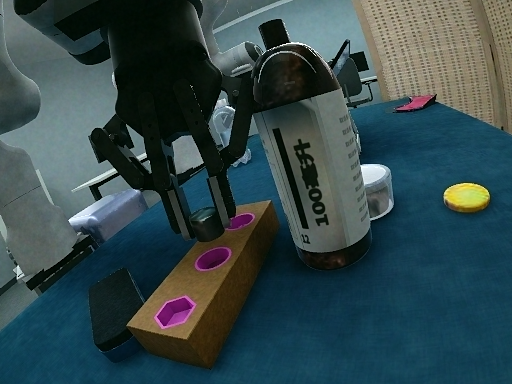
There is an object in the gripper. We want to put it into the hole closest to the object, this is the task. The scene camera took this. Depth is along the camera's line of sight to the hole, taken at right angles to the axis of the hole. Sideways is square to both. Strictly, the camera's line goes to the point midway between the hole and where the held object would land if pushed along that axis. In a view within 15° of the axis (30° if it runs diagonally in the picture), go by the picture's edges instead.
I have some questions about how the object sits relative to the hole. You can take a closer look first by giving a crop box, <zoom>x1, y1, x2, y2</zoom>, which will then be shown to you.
<zoom>170, 210, 270, 310</zoom>
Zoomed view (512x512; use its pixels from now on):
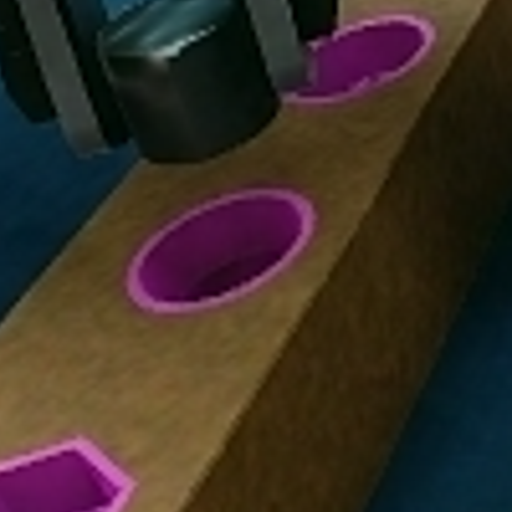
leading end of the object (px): [208, 124]
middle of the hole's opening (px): [219, 247]
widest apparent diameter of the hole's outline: 176 px
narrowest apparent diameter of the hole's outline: 84 px
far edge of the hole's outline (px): [203, 211]
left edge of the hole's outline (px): [139, 284]
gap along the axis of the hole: 22 mm
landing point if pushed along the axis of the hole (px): [263, 242]
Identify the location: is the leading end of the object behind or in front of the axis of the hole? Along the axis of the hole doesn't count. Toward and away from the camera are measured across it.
in front
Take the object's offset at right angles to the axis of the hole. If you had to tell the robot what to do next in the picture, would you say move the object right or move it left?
I'd say move it left.
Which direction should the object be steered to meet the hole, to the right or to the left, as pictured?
It should be steered to the left.
